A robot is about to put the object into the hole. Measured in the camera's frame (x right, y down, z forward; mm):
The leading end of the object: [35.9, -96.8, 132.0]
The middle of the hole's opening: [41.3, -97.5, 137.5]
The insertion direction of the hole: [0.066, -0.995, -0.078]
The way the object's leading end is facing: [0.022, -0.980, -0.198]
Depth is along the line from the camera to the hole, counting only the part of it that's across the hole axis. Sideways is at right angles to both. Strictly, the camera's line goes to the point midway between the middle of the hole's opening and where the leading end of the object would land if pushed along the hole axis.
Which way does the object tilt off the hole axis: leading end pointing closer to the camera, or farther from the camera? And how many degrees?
Closer, 7 degrees
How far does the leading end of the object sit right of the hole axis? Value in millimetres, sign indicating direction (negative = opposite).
-3.9
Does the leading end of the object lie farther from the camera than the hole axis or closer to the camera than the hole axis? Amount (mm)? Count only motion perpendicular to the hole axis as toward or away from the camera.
Closer, 6.6 mm
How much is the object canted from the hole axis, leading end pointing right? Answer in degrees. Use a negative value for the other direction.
-1
